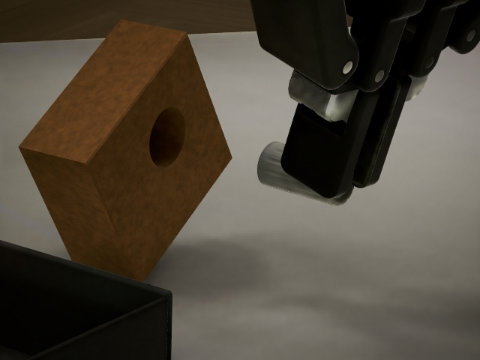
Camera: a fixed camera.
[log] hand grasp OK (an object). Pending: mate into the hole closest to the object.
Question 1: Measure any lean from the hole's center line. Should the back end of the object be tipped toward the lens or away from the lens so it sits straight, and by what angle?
Away from the lens, 6°
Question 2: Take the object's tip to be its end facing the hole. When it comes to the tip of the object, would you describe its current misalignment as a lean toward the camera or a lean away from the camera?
Away
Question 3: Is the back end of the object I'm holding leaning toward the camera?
Yes.
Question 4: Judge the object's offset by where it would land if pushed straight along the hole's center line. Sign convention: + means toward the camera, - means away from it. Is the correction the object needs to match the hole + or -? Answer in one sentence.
The correction is +.
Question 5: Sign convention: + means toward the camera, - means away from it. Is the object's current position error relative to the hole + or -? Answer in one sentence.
The error is -.
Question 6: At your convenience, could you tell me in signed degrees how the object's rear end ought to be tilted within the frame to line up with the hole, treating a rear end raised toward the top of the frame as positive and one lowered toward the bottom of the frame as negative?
+3°
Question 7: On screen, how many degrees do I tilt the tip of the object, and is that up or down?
3°, down
